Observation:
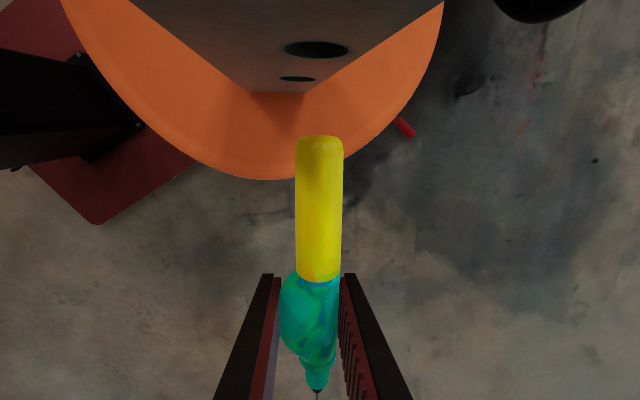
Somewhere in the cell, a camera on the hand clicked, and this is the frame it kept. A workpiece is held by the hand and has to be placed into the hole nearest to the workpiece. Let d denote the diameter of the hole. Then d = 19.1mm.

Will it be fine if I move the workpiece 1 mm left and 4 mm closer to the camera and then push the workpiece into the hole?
Not yet. That move goes the wrong way. Shift the workpiece 1 mm left and 4 mm farther from the camera. Then guide it straight in.

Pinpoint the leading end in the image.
[319, 134]

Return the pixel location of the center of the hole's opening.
[316, 51]

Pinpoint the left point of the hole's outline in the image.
[283, 50]

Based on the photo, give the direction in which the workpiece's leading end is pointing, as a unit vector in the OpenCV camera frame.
[0.01, -0.95, -0.31]

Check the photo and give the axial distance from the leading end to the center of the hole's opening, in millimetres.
24

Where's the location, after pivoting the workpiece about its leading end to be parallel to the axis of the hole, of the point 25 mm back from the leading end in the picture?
[317, 208]

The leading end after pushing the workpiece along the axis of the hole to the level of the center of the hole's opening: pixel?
[321, 47]

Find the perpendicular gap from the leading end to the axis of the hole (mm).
4
